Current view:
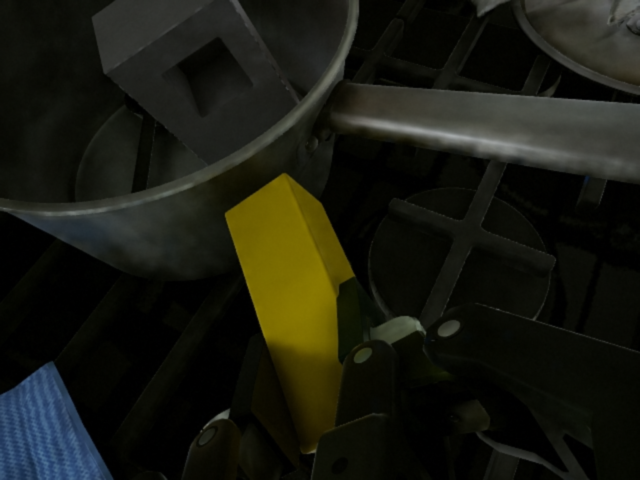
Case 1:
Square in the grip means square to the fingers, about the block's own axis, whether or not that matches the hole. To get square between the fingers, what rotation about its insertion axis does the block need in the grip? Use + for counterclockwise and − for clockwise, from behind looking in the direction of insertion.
-3.0°
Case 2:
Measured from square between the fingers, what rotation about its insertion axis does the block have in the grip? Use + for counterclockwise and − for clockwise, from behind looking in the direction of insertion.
3.0°
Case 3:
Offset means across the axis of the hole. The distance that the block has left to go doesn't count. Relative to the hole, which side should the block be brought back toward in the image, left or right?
Left
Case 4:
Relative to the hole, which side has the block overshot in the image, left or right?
Right
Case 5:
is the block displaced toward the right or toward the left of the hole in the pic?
toward the right
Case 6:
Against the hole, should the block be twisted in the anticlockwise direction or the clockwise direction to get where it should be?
clockwise
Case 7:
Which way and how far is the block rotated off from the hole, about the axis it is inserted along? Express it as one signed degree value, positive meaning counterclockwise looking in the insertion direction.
+6.3°
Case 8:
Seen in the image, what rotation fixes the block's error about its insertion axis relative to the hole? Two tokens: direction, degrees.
clockwise 6.3
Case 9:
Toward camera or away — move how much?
3.1 mm toward the camera.
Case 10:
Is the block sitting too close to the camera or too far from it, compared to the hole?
Too far
